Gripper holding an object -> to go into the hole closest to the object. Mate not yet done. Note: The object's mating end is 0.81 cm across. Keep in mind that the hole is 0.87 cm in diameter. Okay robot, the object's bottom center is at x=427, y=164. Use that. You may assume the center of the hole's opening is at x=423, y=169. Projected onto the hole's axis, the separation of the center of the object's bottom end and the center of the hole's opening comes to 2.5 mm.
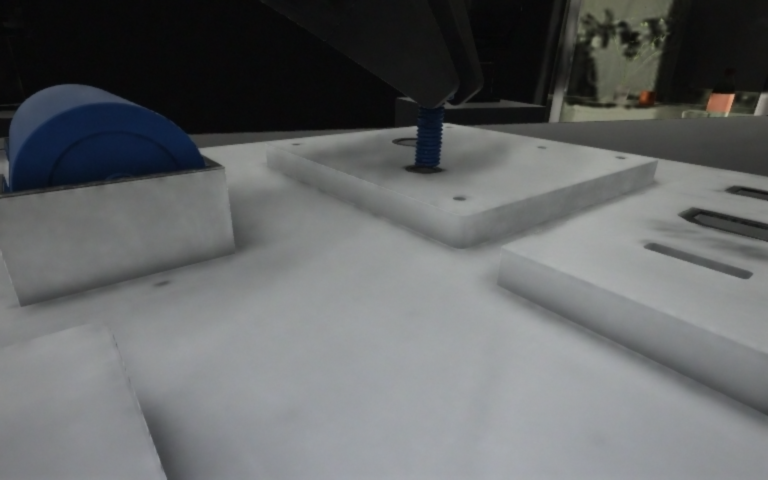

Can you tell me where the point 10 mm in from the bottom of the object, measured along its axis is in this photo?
x=429, y=132

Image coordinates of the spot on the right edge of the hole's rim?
x=436, y=169

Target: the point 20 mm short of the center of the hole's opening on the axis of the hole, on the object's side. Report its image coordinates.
x=426, y=105

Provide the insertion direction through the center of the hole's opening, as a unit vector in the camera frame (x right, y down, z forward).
[-0.02, 0.92, 0.39]

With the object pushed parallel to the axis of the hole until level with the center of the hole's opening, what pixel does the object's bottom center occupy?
x=426, y=172

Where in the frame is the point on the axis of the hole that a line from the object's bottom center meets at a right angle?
x=423, y=161

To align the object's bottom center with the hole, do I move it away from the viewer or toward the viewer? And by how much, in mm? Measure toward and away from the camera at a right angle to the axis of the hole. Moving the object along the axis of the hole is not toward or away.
4.1 mm away

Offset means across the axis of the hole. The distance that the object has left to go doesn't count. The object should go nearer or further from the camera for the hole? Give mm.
Further, 4.1 mm.
